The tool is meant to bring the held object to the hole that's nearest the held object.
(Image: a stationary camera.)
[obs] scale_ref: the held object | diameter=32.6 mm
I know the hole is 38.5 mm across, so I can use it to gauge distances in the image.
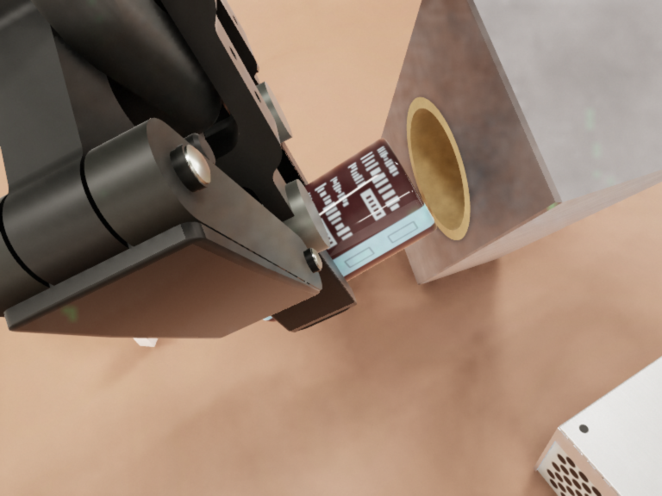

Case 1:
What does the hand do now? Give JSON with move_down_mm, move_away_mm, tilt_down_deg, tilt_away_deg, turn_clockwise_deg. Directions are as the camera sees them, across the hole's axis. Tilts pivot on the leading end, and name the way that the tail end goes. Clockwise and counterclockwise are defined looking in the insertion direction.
{"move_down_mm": -1.2, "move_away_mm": 1.4, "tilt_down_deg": -14, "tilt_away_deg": -16, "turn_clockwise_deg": 0}
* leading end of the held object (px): (411, 182)
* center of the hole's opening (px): (435, 170)
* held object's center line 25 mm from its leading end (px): (342, 224)
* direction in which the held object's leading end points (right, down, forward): [0.84, -0.50, -0.21]
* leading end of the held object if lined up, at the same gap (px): (409, 178)
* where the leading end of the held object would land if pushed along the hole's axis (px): (437, 174)
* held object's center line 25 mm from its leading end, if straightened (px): (333, 207)
